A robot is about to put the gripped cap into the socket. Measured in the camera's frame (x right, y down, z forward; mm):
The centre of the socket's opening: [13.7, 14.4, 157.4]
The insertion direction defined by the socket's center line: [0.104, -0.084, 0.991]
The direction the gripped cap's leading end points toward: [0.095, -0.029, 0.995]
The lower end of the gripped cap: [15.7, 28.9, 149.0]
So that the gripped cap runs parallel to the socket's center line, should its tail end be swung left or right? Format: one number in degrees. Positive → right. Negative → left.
-1
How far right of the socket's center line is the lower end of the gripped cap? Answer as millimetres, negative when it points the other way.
3.1
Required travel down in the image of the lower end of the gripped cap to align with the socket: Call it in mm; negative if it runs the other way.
-13.7
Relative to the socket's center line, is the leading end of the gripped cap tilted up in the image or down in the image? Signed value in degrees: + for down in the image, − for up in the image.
3
